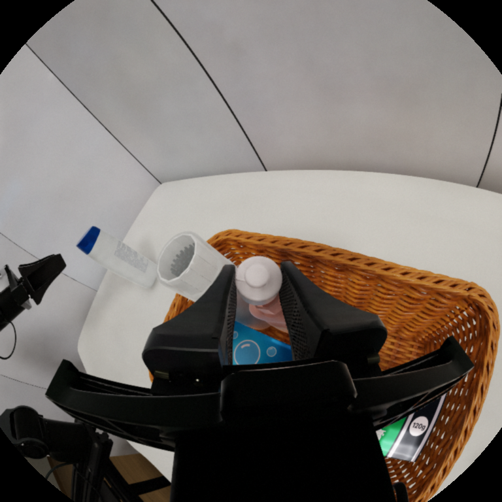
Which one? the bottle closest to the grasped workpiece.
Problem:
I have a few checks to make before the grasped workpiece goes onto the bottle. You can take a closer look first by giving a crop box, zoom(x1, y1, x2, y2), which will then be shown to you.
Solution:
zoom(220, 220, 320, 320)
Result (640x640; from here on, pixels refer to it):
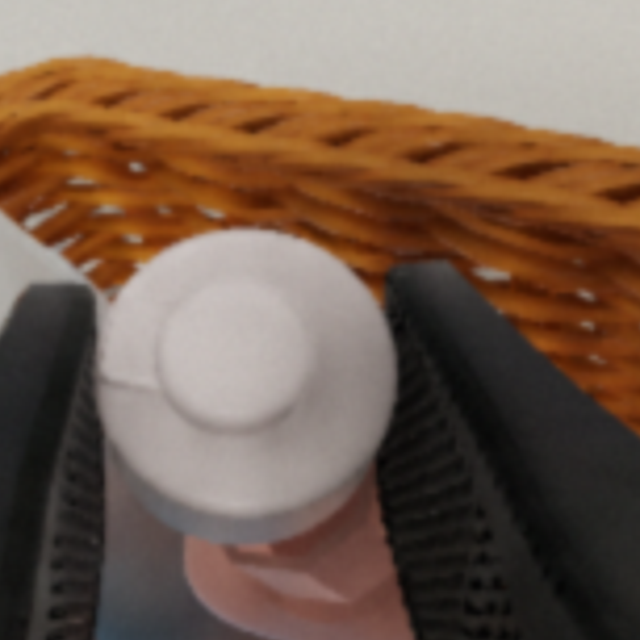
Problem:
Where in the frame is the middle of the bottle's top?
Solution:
(287, 477)
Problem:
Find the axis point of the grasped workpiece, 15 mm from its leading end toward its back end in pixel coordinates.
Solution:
(246, 363)
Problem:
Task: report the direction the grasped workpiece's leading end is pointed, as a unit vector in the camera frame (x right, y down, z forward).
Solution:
[0.01, 0.42, 0.91]
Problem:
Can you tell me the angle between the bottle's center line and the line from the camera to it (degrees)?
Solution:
29°
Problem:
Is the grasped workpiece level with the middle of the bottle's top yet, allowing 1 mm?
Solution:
No
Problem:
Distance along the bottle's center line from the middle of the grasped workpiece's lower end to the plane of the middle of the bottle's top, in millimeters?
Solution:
11.4 mm
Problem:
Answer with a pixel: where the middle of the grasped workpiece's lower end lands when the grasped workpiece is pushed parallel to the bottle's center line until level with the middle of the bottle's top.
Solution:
(289, 452)
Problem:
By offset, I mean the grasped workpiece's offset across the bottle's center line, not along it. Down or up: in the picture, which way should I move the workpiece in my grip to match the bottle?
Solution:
down
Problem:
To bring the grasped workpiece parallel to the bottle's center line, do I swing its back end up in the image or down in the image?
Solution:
Up
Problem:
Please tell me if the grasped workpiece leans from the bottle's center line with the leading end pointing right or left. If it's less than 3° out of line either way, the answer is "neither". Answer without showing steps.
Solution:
Left
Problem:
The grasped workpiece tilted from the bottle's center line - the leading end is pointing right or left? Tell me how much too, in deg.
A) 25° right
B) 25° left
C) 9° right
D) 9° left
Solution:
B
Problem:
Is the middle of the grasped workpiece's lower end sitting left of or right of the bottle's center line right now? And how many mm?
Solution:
Right, 0.3 mm
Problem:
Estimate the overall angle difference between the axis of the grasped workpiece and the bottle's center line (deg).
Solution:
27°
